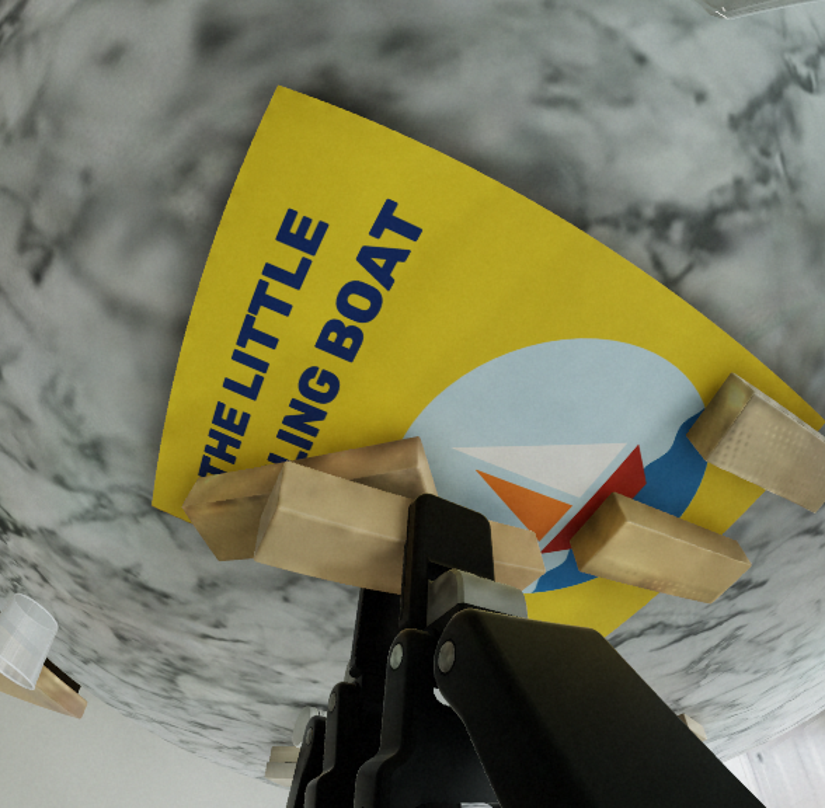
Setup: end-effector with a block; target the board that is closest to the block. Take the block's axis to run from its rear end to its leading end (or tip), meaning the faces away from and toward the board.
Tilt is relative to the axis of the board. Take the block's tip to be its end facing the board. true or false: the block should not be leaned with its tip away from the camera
false
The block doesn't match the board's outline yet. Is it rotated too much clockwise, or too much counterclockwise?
It's rotated too much clockwise.
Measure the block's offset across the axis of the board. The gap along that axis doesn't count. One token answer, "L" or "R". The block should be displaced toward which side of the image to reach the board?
R
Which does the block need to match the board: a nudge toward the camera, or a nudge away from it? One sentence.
It needs a nudge away from the camera.
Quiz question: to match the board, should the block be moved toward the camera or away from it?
Away from it
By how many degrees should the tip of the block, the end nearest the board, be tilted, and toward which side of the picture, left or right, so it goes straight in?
4° to the right
